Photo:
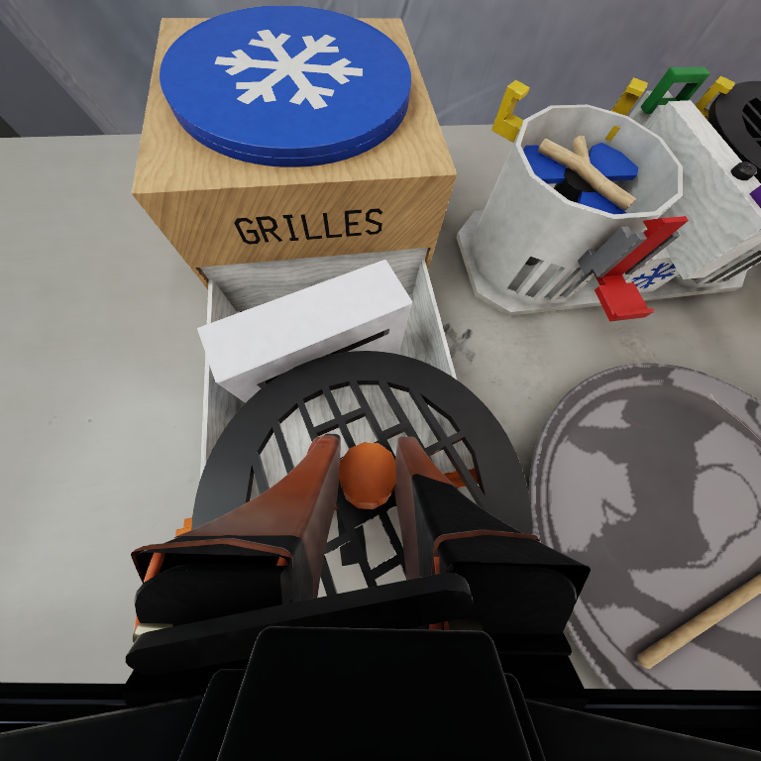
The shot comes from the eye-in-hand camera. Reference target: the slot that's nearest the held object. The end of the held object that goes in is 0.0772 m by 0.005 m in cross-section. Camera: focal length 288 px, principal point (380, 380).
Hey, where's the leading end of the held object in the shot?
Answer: (313, 361)
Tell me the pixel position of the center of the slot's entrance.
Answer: (327, 357)
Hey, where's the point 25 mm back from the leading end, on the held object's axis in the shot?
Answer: (329, 396)
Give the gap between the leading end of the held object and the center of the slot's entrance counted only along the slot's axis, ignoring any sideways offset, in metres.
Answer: 0.0032
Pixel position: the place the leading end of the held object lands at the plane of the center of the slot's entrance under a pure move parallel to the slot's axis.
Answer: (311, 357)
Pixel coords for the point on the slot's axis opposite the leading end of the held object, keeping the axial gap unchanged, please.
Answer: (329, 361)
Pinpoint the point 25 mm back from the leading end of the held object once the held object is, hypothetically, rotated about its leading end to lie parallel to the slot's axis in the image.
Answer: (330, 399)
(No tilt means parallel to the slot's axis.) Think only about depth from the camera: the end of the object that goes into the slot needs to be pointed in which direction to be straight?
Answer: Toward the camera
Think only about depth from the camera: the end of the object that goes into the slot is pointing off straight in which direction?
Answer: Away from the camera
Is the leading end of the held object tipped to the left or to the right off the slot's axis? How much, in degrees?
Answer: 0 degrees
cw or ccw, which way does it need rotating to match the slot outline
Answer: ccw
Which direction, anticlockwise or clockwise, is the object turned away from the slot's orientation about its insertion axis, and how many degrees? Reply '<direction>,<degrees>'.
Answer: clockwise,5
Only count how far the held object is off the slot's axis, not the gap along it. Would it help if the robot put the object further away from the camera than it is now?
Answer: Yes
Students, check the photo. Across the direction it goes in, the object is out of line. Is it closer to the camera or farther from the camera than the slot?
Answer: Closer
